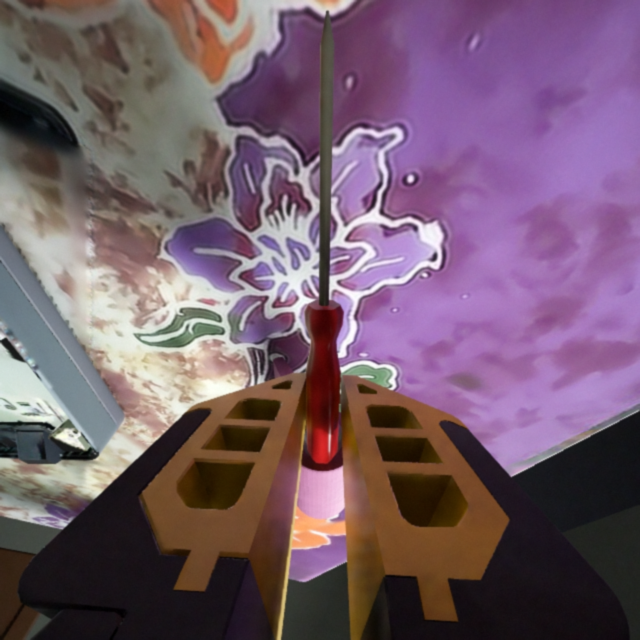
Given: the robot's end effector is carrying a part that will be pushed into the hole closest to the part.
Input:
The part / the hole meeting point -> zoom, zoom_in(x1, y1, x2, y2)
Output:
zoom_in(210, 330, 430, 550)
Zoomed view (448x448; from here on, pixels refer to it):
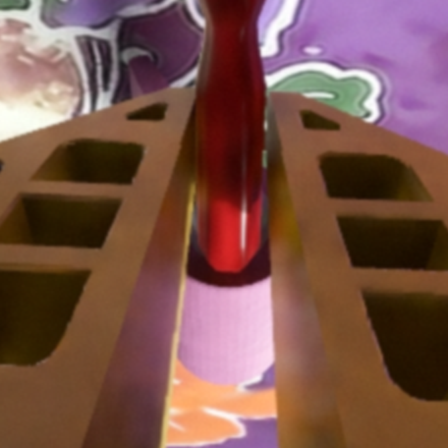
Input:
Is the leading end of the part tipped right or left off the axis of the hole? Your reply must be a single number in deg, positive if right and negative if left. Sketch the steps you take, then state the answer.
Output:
Leading end at (228, 255)
30 mm back along its center line: (230, 115)
If it were straight, that would be at (231, 145)
The difference has a component of 1.7 px left
At about 6.58 px/mm, that's 1.7 / 6.58 = 0.3 mm
Its tail end leans asin(0.3 / 30) = 1° that way, so its leading end points right
=> 1
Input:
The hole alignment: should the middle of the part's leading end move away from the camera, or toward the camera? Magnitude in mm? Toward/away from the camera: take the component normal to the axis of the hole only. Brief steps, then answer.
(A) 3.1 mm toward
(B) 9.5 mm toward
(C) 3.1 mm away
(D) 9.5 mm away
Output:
Leading end at (228, 255), hole at (228, 216)
Gap along the axis ≈ 2.6 mm
Pushed straight in, it lands at (228, 263)
Its miss has a component of 47.8 px toward the camera
Scale that way ≈ 5.05 px/mm
Offset = 47.8 / 5.05 = 9.5 mm
=> D
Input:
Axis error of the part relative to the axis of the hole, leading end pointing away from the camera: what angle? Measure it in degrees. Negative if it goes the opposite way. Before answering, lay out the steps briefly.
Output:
If it were straight, the part would be seen about 29° from end-on
It's seen about 41° from end-on
Its tail end leans 41 - 29 = 12° away from the camera, so its leading end points toward the camera
=> -12
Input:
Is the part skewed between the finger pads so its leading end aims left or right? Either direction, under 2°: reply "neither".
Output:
neither
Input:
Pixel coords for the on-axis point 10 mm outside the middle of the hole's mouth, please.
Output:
(229, 184)
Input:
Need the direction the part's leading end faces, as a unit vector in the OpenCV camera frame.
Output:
[-0.01, 0.92, 0.39]
